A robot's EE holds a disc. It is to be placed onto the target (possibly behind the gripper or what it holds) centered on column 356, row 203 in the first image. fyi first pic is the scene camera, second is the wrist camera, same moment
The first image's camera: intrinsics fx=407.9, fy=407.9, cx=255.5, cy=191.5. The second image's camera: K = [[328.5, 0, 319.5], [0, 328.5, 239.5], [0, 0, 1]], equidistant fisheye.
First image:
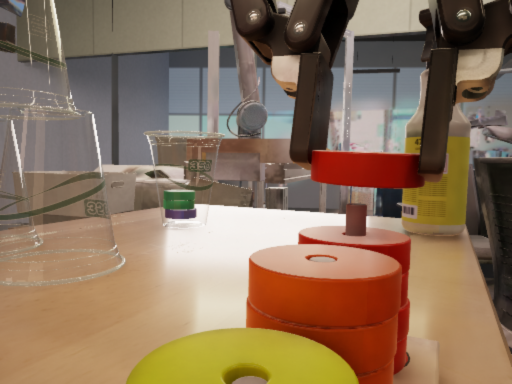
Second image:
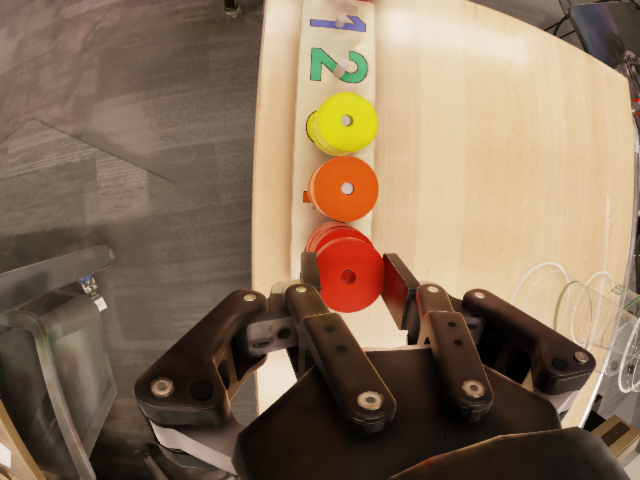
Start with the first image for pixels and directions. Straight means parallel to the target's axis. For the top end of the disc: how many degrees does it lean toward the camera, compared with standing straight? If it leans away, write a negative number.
+2°
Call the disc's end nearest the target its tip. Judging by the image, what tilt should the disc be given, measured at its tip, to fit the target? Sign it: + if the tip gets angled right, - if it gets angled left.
2°
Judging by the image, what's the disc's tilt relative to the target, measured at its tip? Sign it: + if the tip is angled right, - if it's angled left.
-2°
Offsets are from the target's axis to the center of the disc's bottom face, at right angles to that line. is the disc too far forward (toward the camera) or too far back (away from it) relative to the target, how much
too far back, 1.7 mm
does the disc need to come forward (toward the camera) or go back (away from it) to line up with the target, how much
forward, 1.7 mm
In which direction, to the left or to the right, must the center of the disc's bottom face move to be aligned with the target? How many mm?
Left, 2.6 mm
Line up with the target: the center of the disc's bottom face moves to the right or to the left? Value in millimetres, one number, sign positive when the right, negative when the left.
-2.6
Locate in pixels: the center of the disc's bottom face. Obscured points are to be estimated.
(365, 182)
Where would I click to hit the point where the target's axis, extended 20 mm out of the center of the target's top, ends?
(358, 144)
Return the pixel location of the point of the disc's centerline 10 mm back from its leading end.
(367, 152)
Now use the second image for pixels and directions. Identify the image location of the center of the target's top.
(347, 265)
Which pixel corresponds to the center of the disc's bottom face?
(346, 272)
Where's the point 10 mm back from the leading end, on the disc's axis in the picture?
(349, 277)
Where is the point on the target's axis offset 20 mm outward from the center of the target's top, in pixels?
(356, 274)
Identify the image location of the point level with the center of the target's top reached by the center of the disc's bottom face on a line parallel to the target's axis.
(343, 269)
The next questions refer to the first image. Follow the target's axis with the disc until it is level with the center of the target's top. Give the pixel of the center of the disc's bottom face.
(364, 203)
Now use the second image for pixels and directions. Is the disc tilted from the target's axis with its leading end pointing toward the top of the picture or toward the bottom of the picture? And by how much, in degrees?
Down, 2°
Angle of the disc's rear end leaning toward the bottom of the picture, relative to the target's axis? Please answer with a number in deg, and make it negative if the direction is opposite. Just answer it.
-2
